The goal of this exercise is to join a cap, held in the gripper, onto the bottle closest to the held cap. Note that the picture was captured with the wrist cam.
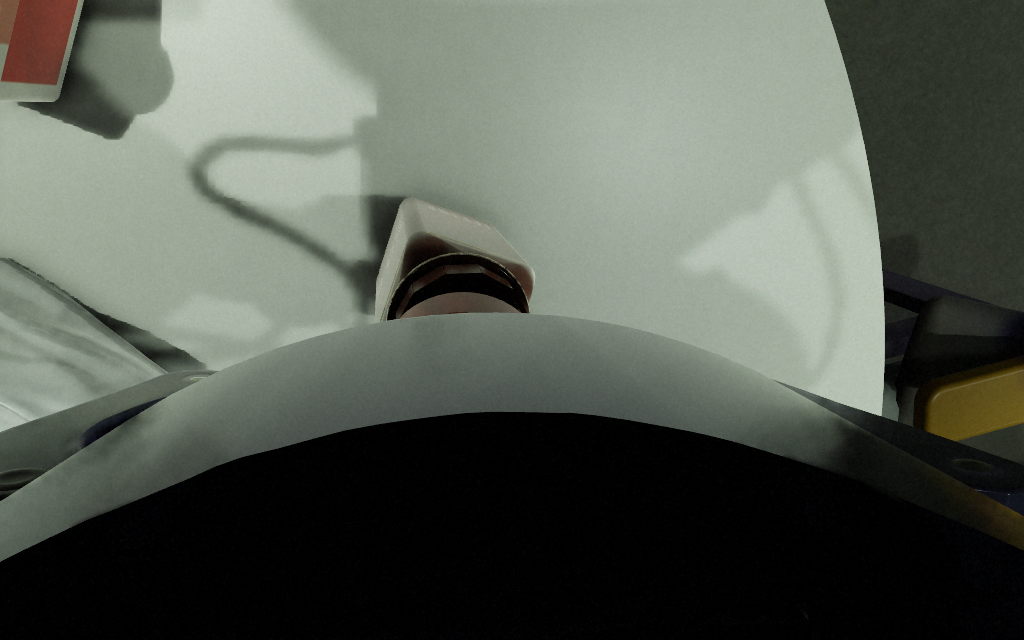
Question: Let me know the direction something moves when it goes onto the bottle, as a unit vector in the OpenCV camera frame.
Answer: [-0.19, -0.31, 0.93]
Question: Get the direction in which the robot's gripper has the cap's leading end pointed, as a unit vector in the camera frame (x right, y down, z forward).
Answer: [-0.07, -0.37, 0.93]
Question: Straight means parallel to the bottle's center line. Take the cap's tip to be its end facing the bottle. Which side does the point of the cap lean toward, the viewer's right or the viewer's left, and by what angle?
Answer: The viewer's right, 7°
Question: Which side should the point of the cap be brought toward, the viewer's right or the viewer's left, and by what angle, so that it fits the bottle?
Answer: The viewer's left, 7°
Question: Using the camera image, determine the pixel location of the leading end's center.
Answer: [463, 370]
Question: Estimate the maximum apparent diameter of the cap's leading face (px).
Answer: 168
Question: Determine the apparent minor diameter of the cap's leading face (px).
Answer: 151
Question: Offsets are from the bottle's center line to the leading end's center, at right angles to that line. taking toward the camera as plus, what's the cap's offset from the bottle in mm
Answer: -4.4 mm
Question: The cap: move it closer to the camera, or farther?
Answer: Closer
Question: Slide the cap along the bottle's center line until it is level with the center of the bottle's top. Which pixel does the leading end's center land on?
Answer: [458, 356]
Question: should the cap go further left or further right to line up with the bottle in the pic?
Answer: further right
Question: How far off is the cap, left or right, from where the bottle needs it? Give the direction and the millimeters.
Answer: 3.0 mm left
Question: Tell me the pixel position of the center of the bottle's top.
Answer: [464, 338]
